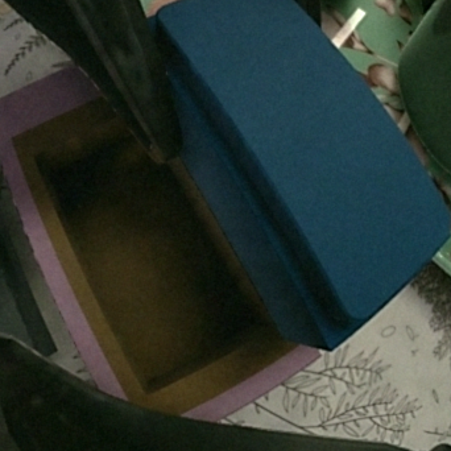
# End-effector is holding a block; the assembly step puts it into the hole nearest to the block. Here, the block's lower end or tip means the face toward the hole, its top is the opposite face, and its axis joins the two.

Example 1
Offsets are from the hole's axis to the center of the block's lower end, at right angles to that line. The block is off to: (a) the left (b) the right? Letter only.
b
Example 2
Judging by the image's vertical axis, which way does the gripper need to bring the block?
Down
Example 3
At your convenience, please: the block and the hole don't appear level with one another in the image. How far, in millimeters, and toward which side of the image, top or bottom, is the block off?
Toward the top, 12.4 mm
